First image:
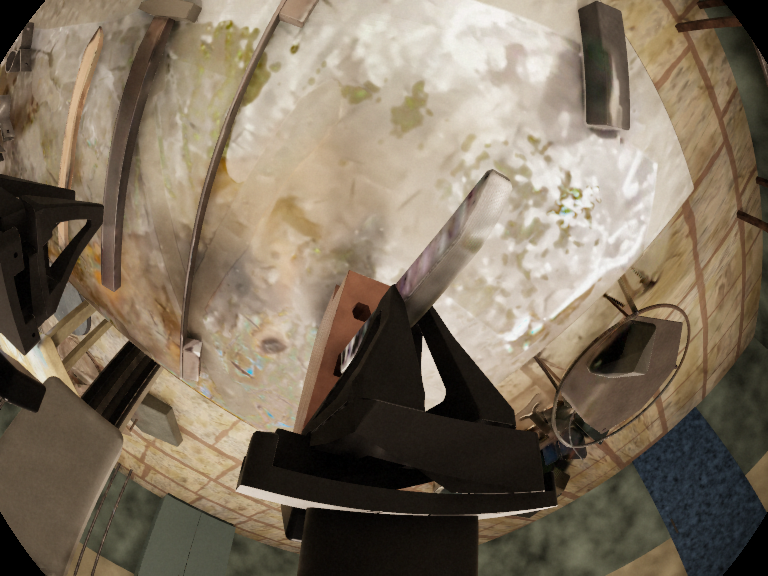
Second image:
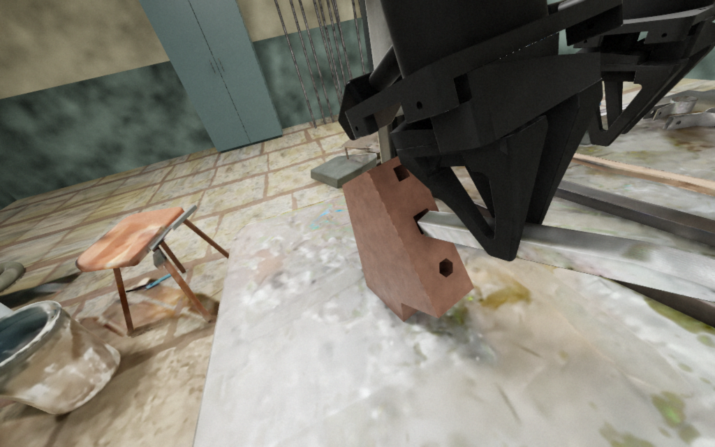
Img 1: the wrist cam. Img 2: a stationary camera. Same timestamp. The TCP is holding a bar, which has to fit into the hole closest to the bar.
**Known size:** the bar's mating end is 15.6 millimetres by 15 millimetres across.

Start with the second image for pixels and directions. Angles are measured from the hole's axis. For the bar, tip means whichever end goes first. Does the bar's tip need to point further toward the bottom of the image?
Yes
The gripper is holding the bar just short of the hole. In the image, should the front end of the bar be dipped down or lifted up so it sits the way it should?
down
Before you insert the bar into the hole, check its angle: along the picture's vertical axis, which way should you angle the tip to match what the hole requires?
Down
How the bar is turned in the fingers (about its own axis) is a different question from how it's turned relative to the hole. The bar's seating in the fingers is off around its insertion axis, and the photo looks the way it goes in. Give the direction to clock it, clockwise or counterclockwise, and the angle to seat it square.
clockwise, 10°
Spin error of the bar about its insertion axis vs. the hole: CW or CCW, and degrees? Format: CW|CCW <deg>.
CCW 11
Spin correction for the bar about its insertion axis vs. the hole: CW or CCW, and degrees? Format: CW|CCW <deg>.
CW 11
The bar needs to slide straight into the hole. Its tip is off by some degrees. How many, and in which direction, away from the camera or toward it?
2 degrees, toward the camera.
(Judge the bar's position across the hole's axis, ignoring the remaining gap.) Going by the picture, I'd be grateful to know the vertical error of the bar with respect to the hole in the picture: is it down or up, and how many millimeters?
Down, 2 mm
